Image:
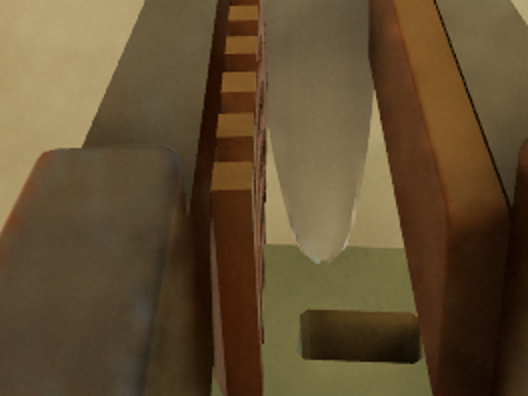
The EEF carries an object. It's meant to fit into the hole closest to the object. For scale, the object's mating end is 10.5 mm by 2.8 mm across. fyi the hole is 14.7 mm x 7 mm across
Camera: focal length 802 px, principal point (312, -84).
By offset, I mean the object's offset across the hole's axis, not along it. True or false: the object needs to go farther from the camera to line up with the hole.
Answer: True
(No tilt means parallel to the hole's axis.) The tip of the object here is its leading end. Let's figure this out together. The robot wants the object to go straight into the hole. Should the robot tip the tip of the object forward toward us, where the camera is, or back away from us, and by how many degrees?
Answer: Back away from us, 4.9 degrees.
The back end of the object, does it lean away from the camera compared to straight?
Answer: Yes
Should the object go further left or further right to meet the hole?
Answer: right
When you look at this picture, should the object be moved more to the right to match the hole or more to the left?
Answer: right
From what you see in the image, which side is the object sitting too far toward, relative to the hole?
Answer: The left
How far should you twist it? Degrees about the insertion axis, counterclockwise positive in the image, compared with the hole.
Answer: -7.7
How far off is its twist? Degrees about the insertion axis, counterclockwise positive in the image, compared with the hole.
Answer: +7.7
